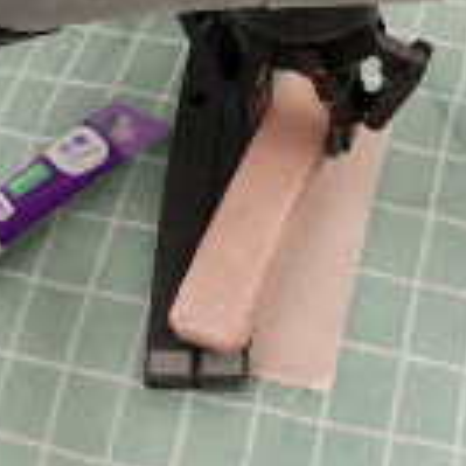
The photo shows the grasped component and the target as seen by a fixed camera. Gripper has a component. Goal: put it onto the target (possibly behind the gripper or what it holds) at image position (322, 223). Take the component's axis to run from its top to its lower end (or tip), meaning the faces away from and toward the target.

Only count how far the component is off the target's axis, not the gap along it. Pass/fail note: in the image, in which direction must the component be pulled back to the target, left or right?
Right
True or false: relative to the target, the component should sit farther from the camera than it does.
False
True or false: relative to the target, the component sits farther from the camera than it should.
True
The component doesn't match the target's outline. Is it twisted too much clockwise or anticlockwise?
clockwise
